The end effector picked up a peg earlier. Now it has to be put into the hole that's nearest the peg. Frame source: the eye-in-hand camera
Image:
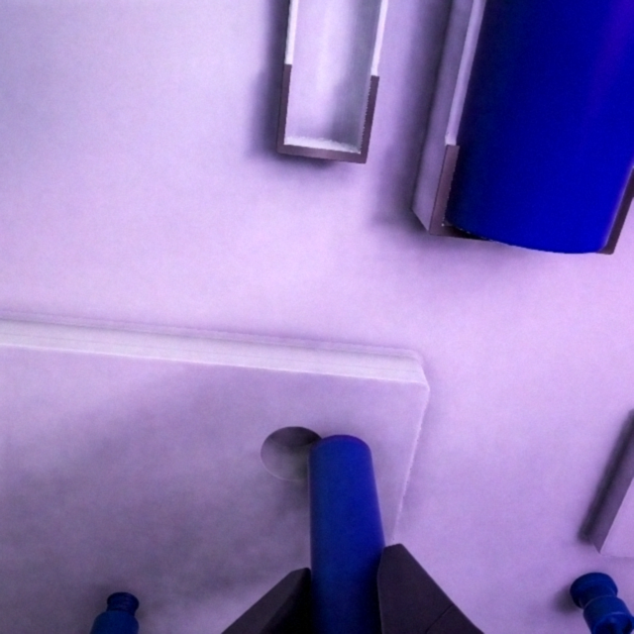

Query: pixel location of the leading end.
(339, 456)
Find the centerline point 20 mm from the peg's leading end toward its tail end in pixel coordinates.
(345, 524)
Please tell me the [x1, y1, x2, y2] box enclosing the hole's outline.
[261, 427, 326, 480]
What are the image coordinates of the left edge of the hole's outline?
(260, 456)
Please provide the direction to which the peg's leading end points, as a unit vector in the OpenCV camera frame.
[-0.03, -0.54, 0.84]
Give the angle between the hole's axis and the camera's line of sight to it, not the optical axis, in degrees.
38.5
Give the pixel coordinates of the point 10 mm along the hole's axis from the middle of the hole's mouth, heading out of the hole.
(293, 481)
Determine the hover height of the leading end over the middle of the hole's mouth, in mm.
3.1
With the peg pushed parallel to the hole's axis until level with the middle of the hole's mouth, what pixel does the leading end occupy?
(338, 448)
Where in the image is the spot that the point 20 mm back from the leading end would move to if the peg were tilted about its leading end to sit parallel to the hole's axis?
(345, 515)
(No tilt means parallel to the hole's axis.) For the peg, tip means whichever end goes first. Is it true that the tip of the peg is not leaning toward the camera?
No
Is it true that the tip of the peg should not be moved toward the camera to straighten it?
Yes
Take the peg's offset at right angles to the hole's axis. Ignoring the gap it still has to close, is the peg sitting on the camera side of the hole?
Yes
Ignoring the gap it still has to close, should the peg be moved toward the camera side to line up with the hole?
No
